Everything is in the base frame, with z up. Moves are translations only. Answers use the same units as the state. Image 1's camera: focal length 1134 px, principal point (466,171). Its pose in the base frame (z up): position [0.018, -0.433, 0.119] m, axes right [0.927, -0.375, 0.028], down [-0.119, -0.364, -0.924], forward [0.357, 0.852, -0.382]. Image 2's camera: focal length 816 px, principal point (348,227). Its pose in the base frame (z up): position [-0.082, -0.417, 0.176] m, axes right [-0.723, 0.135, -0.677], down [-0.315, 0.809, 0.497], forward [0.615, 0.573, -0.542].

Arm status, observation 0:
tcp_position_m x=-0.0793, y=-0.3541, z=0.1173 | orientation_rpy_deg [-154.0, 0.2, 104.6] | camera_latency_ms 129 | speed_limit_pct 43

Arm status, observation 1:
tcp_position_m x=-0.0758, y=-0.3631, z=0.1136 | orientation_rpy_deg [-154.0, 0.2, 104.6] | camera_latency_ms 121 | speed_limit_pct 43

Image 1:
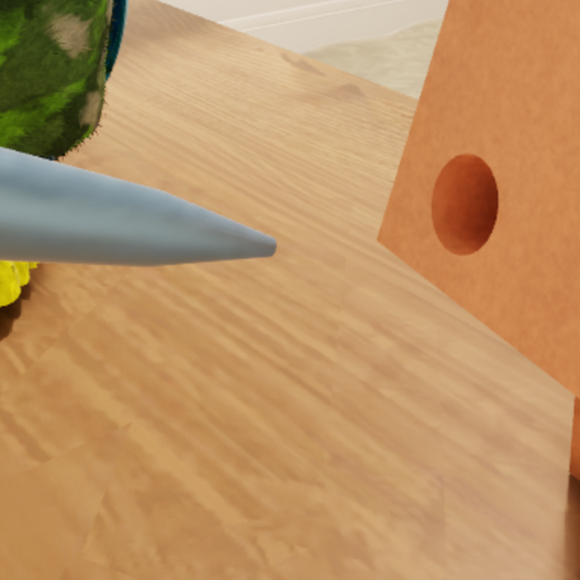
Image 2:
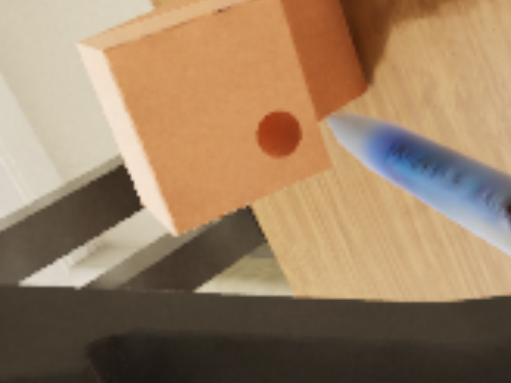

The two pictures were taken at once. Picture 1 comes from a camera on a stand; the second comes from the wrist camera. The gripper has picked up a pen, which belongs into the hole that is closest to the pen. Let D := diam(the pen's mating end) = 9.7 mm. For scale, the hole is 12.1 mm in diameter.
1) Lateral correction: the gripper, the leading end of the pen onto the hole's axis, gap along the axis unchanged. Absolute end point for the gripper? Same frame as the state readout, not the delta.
x=-0.0764, y=-0.3566, z=0.1172
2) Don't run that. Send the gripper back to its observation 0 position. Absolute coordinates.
x=-0.0793, y=-0.3541, z=0.1173
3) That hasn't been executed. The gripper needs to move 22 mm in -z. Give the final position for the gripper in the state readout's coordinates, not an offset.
x=-0.0758, y=-0.3631, z=0.0916
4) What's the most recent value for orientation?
[-154.0, 0.2, 104.6]
